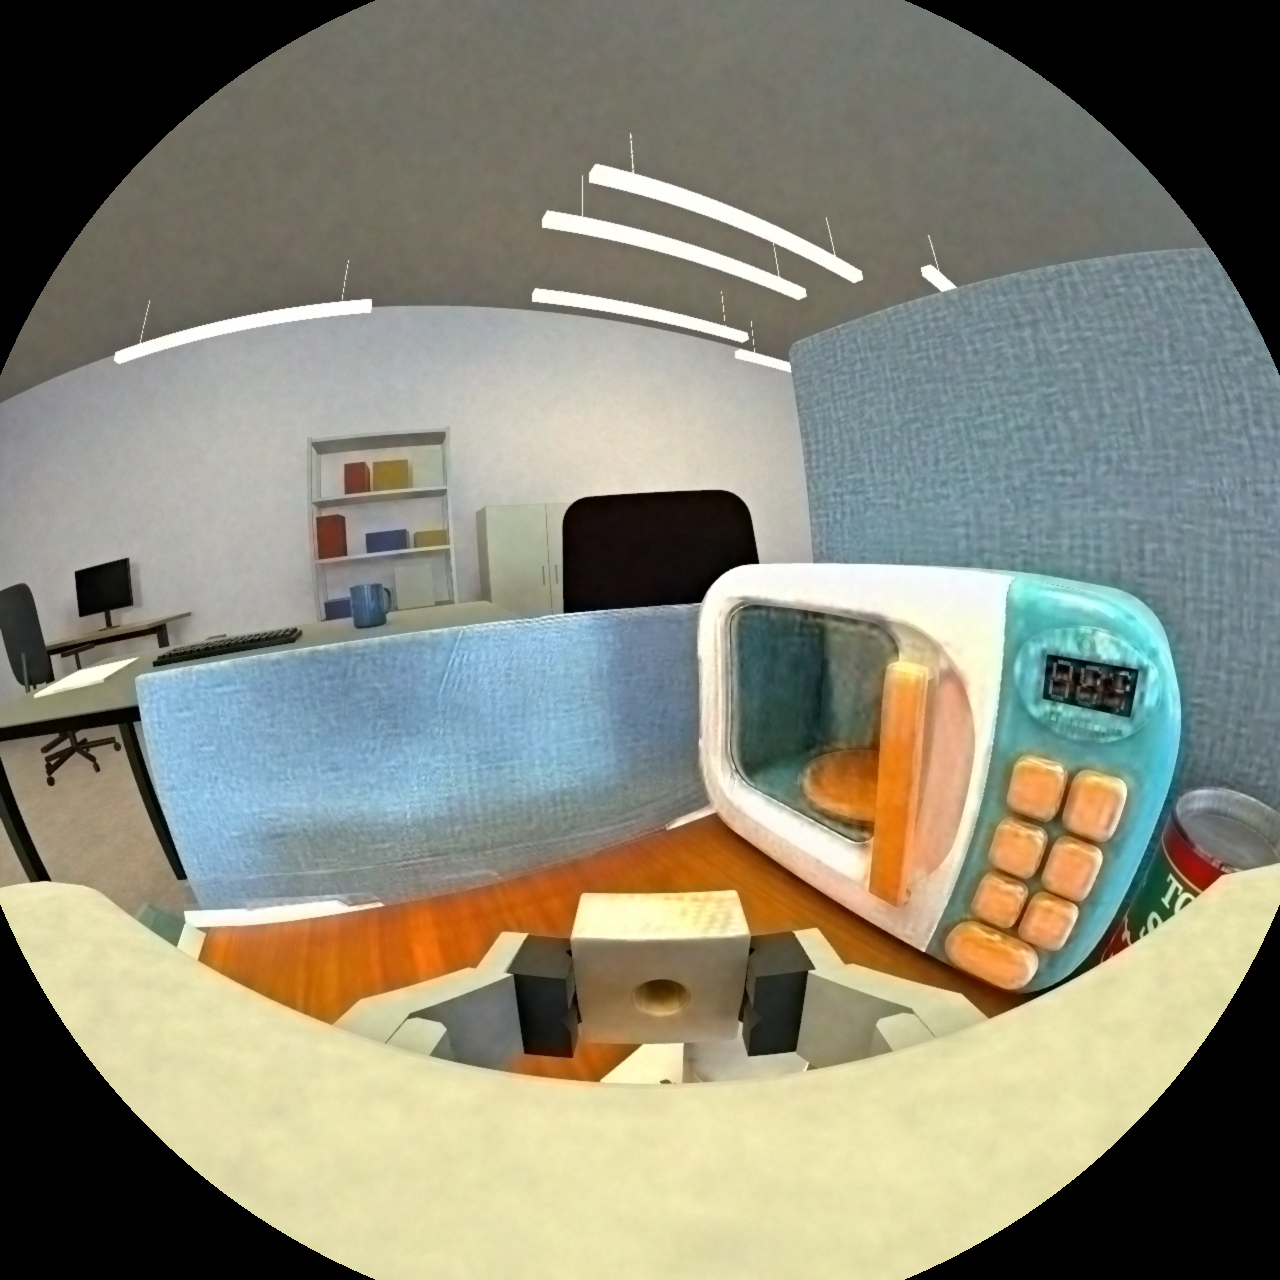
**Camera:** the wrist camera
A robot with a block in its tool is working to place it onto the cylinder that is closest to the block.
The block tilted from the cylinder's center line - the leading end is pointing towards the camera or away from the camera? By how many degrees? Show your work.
Leading end at (659, 1019)
20 mm back along its center line: (660, 951)
If it were straight, that would be at (657, 961)
The difference has a component of 11.8 px away from the camera
At about 4.02 px/mm, that's 11.8 / 4.02 = 2.9 mm
Its top leans asin(2.9 / 20) = 8° that way, so its leading end points towards the camera
Answer: 8° towards
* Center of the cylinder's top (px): (748, 1043)
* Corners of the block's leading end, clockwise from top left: (590, 995), (727, 992), (737, 1040), (582, 1043)
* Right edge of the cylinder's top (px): (813, 1040)
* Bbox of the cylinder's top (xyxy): [683, 996, 813, 1097]
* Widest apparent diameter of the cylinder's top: 130 px
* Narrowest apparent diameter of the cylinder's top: 100 px
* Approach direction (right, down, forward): [0.05, 0.98, 0.20]
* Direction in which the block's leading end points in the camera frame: [0.02, 1.00, 0.06]
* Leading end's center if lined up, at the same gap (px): (755, 1012)
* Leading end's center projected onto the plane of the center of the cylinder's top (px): (660, 1049)
